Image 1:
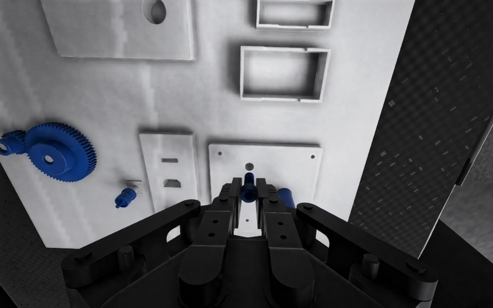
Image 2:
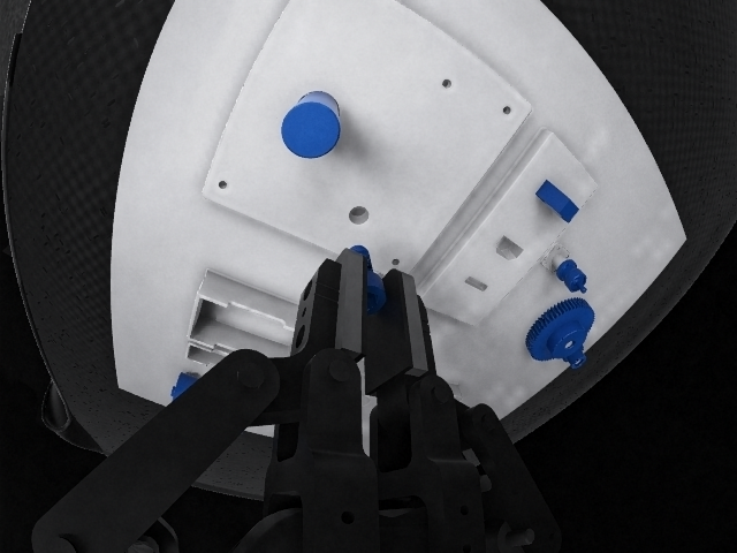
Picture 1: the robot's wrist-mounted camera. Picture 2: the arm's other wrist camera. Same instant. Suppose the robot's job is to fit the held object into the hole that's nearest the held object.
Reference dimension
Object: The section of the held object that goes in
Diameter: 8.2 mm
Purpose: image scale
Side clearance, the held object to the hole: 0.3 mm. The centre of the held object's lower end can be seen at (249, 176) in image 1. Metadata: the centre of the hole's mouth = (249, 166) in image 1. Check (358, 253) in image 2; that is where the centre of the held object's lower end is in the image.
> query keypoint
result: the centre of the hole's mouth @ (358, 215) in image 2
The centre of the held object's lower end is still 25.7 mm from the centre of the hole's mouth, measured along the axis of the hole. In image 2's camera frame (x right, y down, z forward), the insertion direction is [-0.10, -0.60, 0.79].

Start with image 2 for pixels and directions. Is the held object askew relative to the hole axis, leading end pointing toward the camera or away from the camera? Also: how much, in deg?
Hard to tell from this view: probably between 22° toward and 12° away. A closer look or another angle would help.

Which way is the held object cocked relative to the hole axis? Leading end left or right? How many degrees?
Can't tell exactly from this view: somewhere between 16° left and 18° right. I'd look again from closer, or from another side.

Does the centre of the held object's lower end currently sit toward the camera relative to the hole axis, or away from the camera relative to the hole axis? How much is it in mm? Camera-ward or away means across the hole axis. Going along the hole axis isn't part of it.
Away, 3 mm

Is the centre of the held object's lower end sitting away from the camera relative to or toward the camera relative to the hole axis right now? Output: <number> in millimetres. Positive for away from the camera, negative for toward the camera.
3
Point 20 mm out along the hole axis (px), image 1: (249, 177)
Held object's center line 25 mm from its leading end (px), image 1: (248, 193)
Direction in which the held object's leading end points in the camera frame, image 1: [0.03, -0.43, 0.90]
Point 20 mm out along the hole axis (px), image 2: (362, 237)
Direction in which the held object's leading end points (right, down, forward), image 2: [-0.12, -0.59, 0.80]
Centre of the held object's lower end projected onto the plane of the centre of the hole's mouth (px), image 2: (353, 223)
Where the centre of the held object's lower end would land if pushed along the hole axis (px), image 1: (249, 162)
